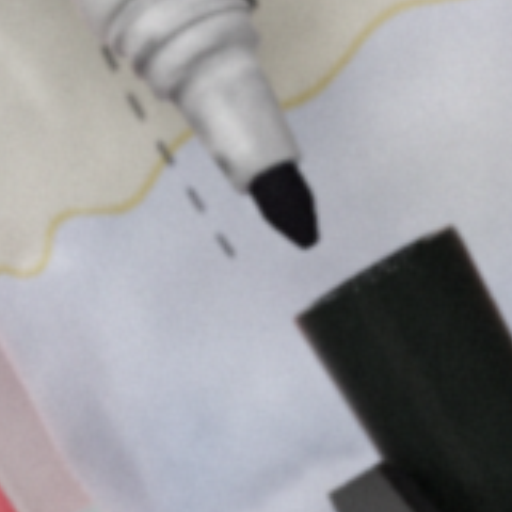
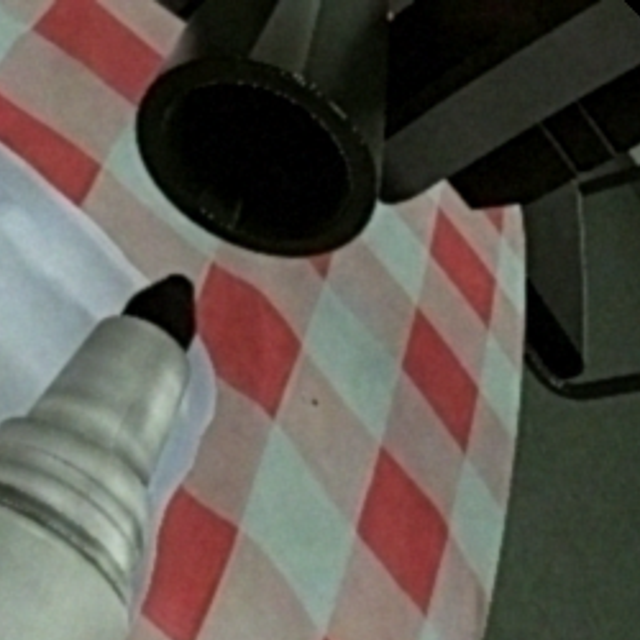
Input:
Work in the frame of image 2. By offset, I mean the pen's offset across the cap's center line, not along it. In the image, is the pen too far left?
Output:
Yes

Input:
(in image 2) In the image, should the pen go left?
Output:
No

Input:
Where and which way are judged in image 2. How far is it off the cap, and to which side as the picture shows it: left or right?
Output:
1.7 mm to the left

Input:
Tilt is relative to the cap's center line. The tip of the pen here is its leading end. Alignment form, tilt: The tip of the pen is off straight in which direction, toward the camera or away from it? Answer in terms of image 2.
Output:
The tip is off straight by 8.0° toward the camera.

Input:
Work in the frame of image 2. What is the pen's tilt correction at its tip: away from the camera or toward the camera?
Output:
The tip needs 8.0° away from the camera.

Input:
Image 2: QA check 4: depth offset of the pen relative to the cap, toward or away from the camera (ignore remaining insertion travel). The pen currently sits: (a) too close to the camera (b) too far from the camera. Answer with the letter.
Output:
b

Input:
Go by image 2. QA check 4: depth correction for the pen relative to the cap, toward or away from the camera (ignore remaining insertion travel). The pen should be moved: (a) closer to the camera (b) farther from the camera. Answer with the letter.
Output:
a

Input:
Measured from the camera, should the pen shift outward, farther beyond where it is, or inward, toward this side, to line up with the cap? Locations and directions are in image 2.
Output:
Inward

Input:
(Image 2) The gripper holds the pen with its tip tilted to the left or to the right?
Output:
The tip is tilted to the right.

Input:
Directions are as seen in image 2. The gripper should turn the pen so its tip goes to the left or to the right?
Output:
So the tip goes to the left.
